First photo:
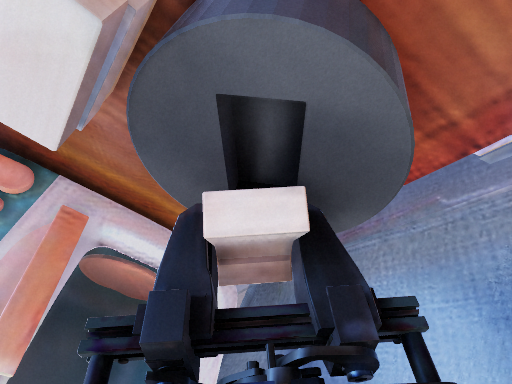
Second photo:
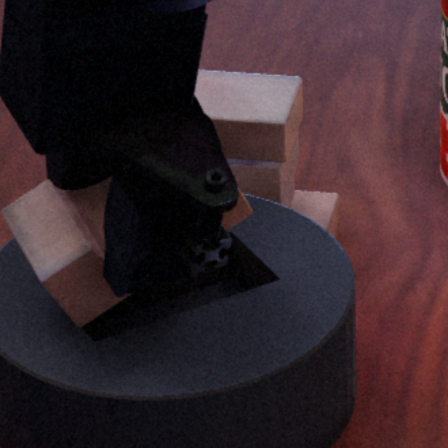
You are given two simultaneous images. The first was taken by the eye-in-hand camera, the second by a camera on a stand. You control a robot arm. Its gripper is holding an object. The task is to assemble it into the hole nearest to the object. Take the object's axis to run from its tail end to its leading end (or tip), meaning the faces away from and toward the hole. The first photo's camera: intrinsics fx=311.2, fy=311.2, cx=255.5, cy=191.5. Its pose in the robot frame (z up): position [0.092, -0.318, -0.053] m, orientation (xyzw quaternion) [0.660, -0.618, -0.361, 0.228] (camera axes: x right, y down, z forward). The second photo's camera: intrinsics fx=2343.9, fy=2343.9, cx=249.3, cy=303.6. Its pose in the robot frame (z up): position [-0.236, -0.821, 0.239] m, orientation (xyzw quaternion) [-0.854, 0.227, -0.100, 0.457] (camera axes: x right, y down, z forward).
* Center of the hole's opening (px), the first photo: (261,163)
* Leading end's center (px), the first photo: (251,208)
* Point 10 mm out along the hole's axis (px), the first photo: (256,181)
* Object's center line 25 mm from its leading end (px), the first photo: (256,276)
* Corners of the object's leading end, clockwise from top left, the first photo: (201,191), (305,185), (281,218), (219,222)
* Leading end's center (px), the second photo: (144,236)
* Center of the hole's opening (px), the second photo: (165,285)
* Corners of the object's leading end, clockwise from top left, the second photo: (37,258), (208,145), (254,213), (79,329)
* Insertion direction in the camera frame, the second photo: [0.04, 0.83, 0.56]
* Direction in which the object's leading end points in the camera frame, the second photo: [0.32, 0.47, 0.83]
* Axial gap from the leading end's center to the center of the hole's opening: 0.0188 m
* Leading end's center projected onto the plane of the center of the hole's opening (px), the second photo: (148,290)
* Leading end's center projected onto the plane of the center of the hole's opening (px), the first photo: (261,172)

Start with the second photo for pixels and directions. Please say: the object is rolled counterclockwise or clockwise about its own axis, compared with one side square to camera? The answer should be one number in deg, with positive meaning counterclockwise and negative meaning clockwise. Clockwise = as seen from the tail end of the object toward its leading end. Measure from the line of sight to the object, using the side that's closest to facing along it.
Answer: -3

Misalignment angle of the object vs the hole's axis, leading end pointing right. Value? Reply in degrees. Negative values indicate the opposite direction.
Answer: +18

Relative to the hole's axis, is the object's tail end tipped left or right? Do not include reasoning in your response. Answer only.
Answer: Left

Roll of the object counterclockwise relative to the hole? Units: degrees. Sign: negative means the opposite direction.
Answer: -5

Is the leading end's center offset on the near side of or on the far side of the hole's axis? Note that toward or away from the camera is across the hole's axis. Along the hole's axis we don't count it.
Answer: Near side

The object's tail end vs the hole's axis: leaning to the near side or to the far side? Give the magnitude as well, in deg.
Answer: Near side, 25°

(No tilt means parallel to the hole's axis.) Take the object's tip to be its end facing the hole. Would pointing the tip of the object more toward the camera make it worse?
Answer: No
